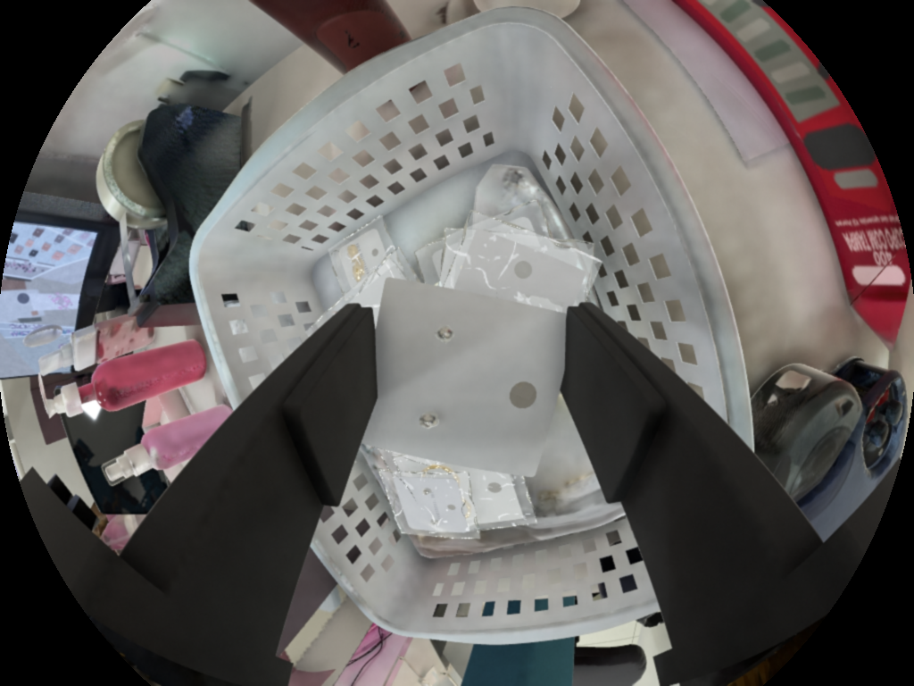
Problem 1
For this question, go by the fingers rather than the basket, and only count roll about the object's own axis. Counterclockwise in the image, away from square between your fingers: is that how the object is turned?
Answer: No

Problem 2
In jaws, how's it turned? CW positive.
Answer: +12°

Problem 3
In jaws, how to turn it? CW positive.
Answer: -12°

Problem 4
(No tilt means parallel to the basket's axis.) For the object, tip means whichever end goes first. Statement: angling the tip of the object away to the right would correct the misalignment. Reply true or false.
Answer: true

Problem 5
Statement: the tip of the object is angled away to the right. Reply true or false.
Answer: false

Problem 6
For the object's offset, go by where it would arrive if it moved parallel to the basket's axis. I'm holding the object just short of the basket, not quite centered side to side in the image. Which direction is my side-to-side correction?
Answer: Leftward.

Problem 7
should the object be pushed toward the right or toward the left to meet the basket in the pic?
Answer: toward the left

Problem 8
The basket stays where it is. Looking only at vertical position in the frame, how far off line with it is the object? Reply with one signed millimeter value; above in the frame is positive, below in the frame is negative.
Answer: +19 mm

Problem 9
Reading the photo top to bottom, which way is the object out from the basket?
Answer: Toward the top

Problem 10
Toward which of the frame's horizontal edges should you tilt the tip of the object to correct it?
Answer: Toward the top edge

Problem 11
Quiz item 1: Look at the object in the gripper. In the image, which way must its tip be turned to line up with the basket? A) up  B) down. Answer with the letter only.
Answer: A
